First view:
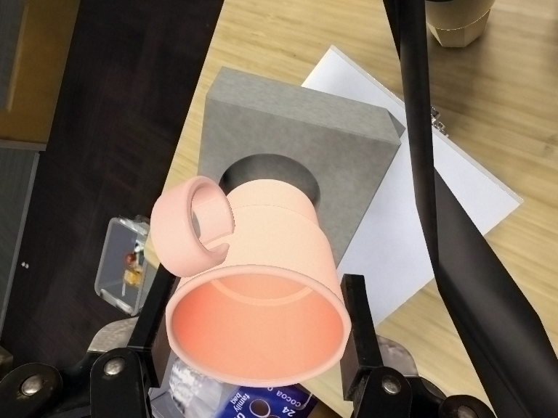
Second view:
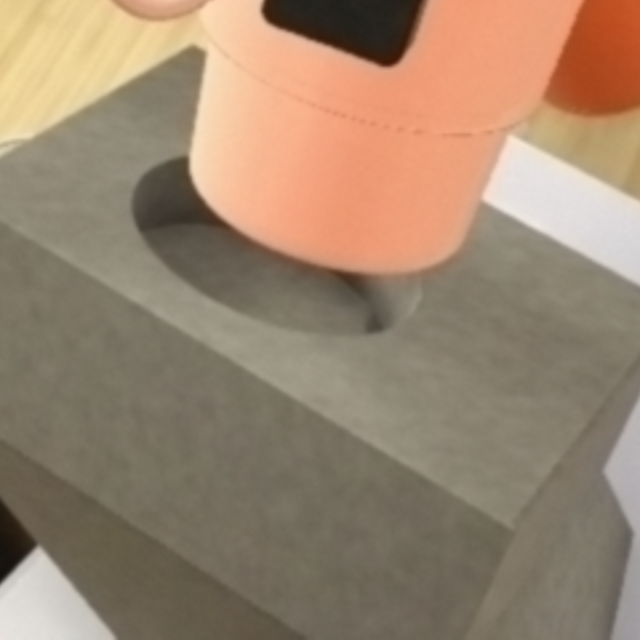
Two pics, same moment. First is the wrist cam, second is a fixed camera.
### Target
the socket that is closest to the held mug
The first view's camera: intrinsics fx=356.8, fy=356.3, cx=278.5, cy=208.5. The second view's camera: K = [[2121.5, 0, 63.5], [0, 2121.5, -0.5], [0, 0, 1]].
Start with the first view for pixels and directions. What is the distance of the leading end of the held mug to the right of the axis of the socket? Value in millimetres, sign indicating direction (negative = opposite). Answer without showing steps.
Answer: +0.7

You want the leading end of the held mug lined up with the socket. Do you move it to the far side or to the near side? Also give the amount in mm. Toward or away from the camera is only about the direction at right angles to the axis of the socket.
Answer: near side, 5.0 mm

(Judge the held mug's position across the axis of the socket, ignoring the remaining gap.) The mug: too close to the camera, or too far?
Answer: Too far

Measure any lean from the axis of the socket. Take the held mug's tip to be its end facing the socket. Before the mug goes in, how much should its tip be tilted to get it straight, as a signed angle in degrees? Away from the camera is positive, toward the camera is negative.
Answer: -4.6°
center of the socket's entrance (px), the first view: (268, 198)
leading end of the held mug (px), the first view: (267, 219)
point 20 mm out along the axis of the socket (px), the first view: (265, 225)
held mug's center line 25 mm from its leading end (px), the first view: (264, 254)
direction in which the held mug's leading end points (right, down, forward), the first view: [0.03, -0.57, 0.82]
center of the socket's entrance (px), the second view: (276, 240)
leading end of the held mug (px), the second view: (324, 201)
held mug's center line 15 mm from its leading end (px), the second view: (347, 123)
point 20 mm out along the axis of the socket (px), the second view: (314, 142)
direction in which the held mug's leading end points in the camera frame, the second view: [-0.20, 0.89, 0.40]
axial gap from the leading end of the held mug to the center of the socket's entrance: 10.3 mm
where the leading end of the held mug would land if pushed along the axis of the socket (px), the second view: (305, 251)
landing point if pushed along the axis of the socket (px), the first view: (269, 206)
